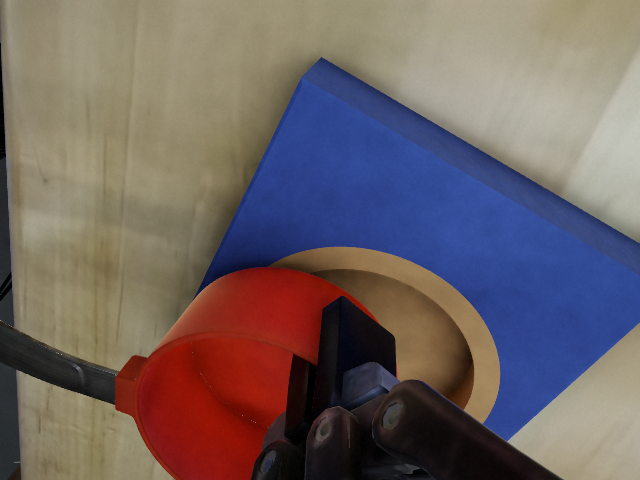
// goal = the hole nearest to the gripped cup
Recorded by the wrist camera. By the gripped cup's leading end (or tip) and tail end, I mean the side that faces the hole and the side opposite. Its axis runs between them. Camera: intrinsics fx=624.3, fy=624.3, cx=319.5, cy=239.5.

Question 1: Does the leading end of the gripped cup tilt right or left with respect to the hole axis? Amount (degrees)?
Left, 1°
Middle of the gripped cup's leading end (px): [289, 356]
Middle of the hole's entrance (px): [357, 365]
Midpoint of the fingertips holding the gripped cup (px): [346, 330]
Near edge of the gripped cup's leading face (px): [316, 273]
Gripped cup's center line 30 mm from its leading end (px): [259, 425]
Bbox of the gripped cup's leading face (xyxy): [188, 264, 396, 434]
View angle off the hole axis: 43°
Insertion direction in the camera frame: [0.25, -0.49, 0.83]
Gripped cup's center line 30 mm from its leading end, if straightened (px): [258, 425]
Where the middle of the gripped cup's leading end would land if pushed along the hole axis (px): [292, 349]
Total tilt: 1°
